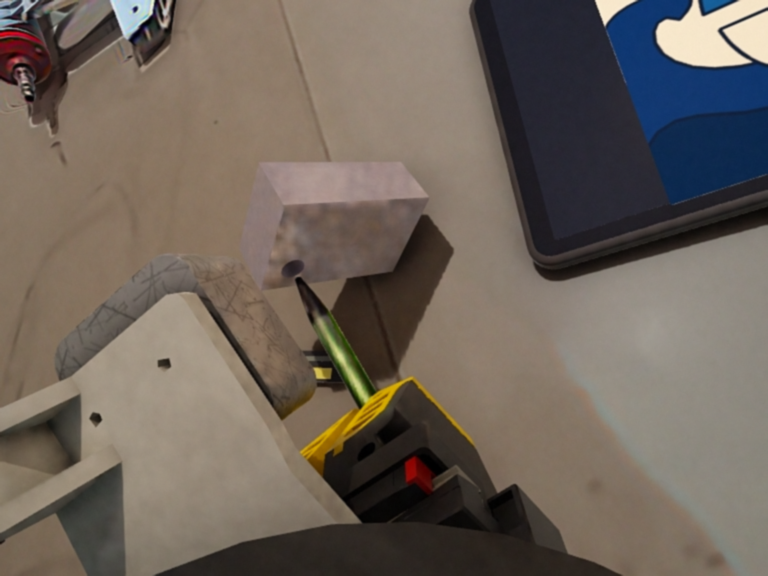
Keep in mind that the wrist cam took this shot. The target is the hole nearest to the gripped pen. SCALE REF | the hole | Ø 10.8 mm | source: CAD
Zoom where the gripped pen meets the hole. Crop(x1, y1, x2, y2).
crop(240, 250, 340, 350)
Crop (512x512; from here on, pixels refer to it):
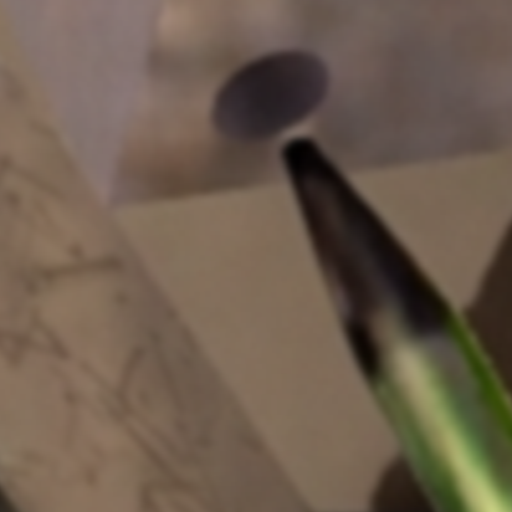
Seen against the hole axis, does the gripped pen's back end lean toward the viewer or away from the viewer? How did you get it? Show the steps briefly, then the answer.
Leading end at (290, 137)
30 mm back along its center line: (460, 430)
If it were straight, that would be at (438, 406)
The difference has a component of 38.7 px away from the viewer
At about 6.12 px/mm, that's 38.7 / 6.12 = 6.3 mm
Its back end leans asin(6.3 / 30) = 12° that way, so its leading end points toward the viewer
=> away
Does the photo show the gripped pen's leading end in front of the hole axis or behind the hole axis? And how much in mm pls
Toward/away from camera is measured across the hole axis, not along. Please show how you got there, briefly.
Leading end at (290, 137), hole at (270, 96)
Gap along the axis ≈ 4.7 mm
Pushed straight in, it lands at (269, 98)
Its miss has a component of 1.6 px away from the viewer
Scale that way ≈ 7.07 px/mm
Offset = 1.6 / 7.07 = 0.2 mm
=> 0.2 mm behind
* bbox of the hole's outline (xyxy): [210, 51, 330, 140]
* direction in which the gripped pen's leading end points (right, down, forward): [-0.51, -0.80, 0.31]
